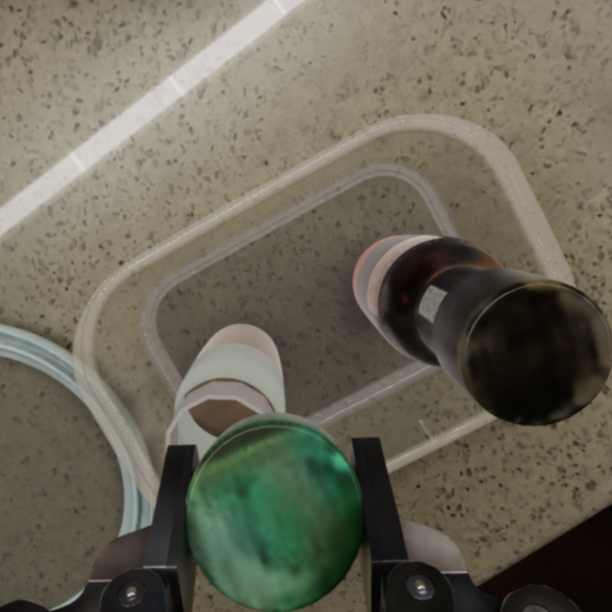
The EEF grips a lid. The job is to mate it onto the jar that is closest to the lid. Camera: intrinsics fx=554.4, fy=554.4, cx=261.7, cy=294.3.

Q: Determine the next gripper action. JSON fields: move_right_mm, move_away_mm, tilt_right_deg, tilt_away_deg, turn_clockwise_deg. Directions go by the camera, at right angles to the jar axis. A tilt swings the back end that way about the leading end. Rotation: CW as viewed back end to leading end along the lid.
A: {"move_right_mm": -16.8, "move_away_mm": 4.3, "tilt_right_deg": 3, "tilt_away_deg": 15, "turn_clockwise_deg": 0}
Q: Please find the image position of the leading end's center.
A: (275, 496)
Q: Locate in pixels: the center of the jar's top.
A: (221, 449)
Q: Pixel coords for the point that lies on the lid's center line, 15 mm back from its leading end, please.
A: (274, 512)
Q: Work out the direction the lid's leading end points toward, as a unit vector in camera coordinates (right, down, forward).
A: [0.04, 0.12, 0.99]
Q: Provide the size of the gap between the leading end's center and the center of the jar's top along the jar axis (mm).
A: 33.1 mm
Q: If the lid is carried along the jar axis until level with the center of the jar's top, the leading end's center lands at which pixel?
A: (276, 443)
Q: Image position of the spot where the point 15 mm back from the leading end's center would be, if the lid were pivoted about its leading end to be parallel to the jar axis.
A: (274, 529)
